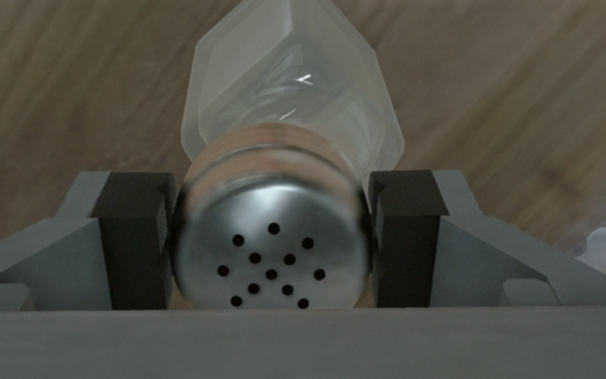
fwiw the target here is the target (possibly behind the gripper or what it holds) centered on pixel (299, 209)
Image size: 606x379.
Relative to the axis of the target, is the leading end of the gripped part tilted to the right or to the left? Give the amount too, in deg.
0°

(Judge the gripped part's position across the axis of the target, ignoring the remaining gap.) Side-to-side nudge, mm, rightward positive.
4.8 mm

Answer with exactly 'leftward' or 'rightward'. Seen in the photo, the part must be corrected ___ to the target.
rightward

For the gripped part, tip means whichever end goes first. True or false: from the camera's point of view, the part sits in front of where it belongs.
True

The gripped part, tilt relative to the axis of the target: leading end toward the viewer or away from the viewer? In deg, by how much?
away, 7°

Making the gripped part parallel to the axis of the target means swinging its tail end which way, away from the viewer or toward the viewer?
away
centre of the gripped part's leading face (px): (272,212)
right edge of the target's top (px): (384,204)
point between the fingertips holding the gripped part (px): (272,204)
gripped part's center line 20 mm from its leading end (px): (271,266)
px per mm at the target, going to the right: 5.6
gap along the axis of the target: 2.0 mm
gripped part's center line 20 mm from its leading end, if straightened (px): (273,280)
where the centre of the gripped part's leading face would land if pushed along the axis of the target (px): (272,207)
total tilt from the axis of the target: 7°
